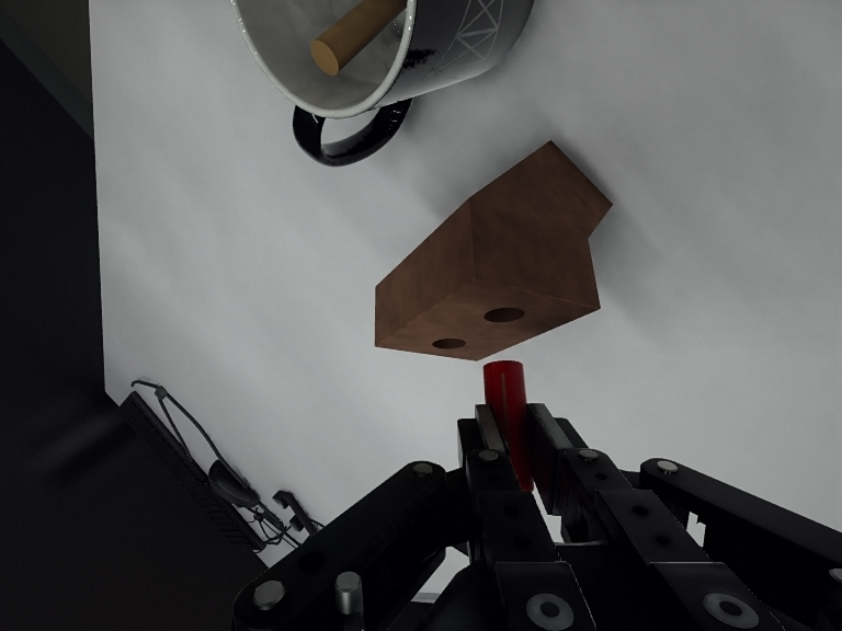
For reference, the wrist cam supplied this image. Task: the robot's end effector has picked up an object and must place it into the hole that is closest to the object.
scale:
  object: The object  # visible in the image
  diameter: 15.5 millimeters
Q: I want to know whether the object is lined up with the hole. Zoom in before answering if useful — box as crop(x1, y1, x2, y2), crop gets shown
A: crop(410, 270, 630, 490)
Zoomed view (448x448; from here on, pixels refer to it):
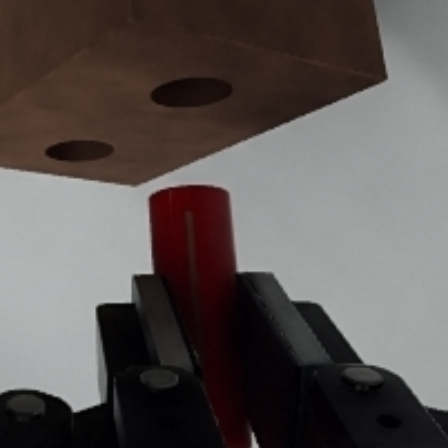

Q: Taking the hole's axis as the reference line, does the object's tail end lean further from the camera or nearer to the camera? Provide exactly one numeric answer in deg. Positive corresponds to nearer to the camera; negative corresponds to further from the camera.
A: 1

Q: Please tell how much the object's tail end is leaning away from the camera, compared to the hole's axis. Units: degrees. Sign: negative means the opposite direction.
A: -1

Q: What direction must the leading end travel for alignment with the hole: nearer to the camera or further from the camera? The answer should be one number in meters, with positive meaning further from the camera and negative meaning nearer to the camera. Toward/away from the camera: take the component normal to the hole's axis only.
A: 0.0026

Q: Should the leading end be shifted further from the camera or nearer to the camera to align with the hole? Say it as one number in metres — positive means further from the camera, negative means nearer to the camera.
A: 0.0026
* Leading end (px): [188, 195]
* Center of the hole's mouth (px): [191, 93]
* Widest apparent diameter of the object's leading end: 82 px
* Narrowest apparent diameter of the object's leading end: 21 px
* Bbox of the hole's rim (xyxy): [149, 77, 232, 107]
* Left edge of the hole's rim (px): [149, 97]
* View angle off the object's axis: 75 degrees
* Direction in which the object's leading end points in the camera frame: [-0.01, -0.93, 0.37]
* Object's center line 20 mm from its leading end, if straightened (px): [198, 301]
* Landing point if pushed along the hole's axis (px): [178, 89]
